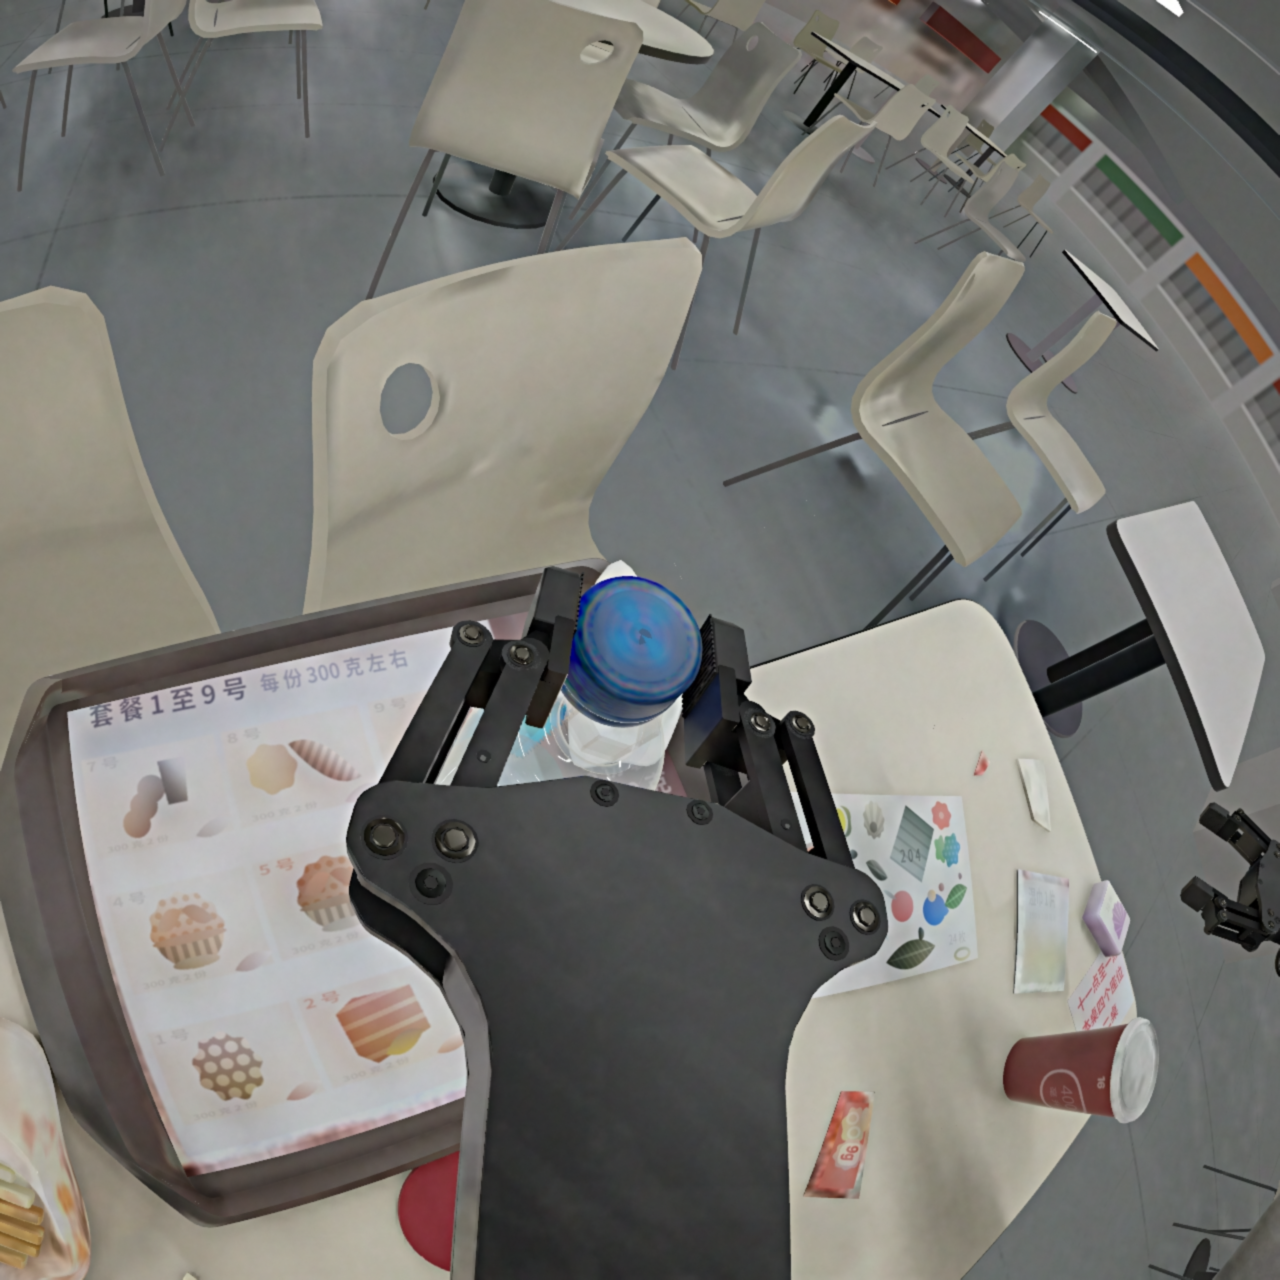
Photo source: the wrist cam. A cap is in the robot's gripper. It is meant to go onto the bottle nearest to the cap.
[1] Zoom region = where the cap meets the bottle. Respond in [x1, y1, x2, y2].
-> [410, 520, 700, 810]
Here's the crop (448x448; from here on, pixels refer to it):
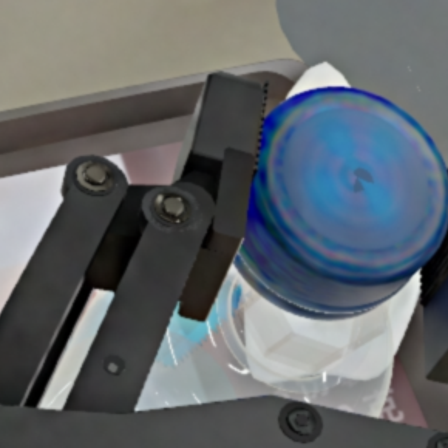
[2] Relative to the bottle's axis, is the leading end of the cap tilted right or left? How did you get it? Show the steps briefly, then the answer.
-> Leading end at (317, 224)
10 mm back along its center line: (339, 197)
If it were straight, that would be at (344, 200)
The difference has a component of 4.3 px left
At about 6.41 px/mm, that's 4.3 / 6.41 = 0.7 mm
Its tail end leans asin(0.7 / 10) = 4° that way, so its leading end points right
=> Right
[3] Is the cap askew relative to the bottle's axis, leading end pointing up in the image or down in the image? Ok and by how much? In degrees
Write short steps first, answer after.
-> Leading end at (317, 224)
10 mm back along its center line: (339, 197)
If it were straight, that would be at (344, 200)
The difference has a component of 1.5 px up in the image
At about 6.28 px/mm, that's 1.5 / 6.28 = 0.2 mm
Its tail end leans asin(0.2 / 10) = 1° that way, so its leading end points down in the image
=> Down, 1 degree
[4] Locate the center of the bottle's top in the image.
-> (329, 285)
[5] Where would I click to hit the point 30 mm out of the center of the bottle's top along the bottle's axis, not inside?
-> (406, 226)
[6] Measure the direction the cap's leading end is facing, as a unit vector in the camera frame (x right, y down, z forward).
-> [-0.36, 0.42, 0.84]
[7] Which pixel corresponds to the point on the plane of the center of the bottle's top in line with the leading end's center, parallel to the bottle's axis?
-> (261, 275)
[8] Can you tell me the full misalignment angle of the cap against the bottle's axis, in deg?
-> 4 degrees
